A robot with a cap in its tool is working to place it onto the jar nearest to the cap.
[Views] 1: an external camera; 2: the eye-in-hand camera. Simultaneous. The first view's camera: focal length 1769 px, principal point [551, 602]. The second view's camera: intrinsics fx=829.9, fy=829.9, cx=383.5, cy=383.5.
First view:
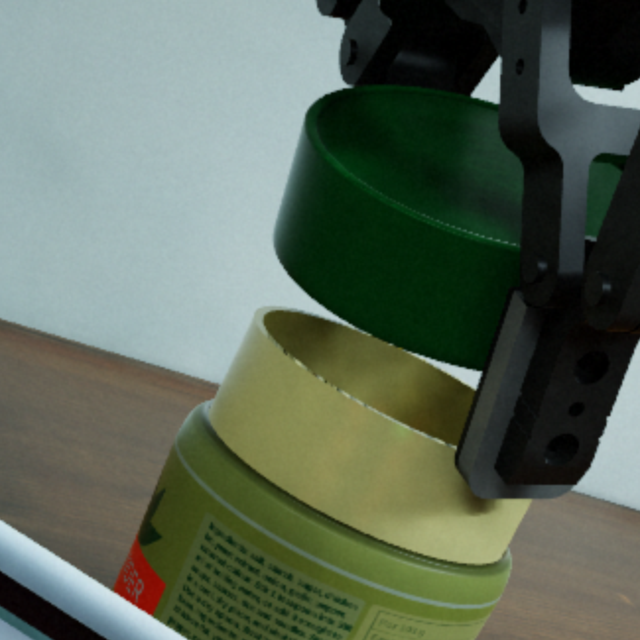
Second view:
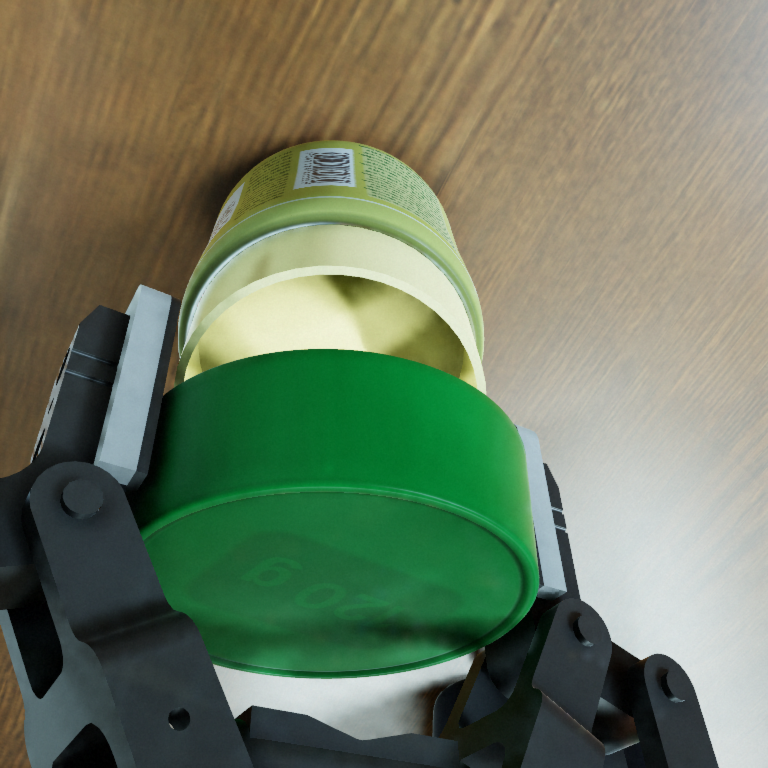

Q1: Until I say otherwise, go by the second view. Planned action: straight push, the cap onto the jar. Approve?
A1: Not yet. Tilt the cap's rear end 18° toward the camera, pivoting on its leading end. Then push it straight on.
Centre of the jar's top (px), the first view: [406, 385]
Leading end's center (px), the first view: [457, 279]
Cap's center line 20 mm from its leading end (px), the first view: [487, 179]
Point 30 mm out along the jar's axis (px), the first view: [478, 241]
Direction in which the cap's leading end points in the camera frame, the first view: [-0.29, 0.79, 0.54]
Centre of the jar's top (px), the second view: [331, 409]
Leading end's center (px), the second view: [329, 480]
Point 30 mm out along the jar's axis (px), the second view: [329, 508]
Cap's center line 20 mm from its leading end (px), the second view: [326, 585]
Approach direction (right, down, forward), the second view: [-0.05, -0.52, 0.85]
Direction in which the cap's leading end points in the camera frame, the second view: [-0.02, -0.76, 0.64]
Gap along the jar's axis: 22.1 mm
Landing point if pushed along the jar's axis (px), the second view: [330, 411]
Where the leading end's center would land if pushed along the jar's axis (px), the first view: [404, 385]
